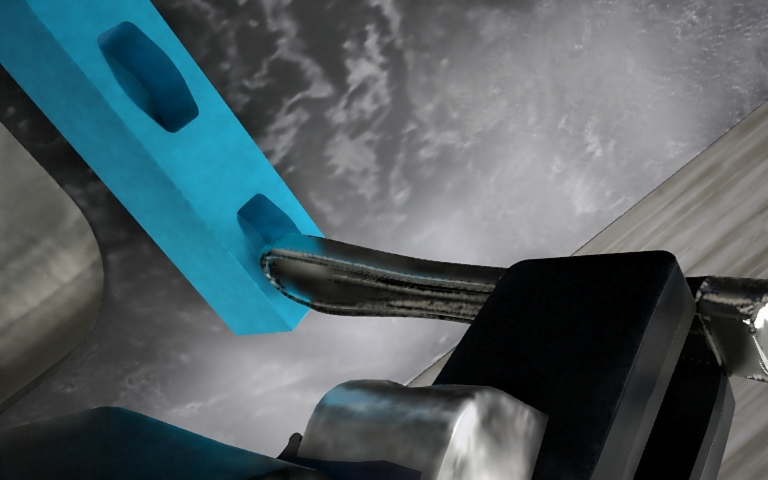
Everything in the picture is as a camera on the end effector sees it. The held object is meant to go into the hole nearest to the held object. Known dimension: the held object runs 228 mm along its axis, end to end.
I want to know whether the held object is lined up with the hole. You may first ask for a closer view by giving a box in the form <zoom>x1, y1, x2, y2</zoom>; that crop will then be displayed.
<zoom>220, 120, 580, 480</zoom>
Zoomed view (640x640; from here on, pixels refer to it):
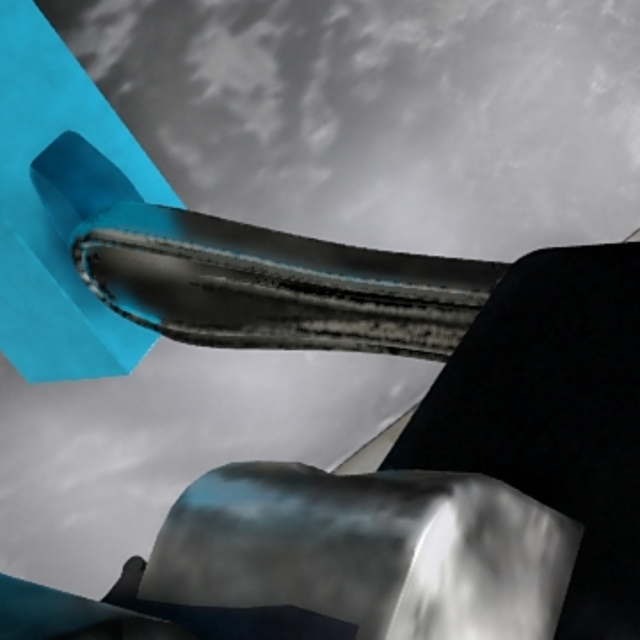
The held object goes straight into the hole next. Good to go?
No. Tilt the held object's tail end 8° up in the image and 10° farther from the camera, pivoting on its leading end. Move the held object 6.9 mm up in the image and 4.6 mm farther from the camera. Then slide it straight in.
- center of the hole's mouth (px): x=102, y=216
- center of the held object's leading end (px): x=98, y=266
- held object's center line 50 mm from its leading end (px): x=308, y=292
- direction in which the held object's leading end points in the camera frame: [-0.59, -0.02, 0.81]
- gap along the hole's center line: 2.7 mm
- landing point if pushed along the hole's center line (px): x=88, y=268
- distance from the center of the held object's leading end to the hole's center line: 8.3 mm
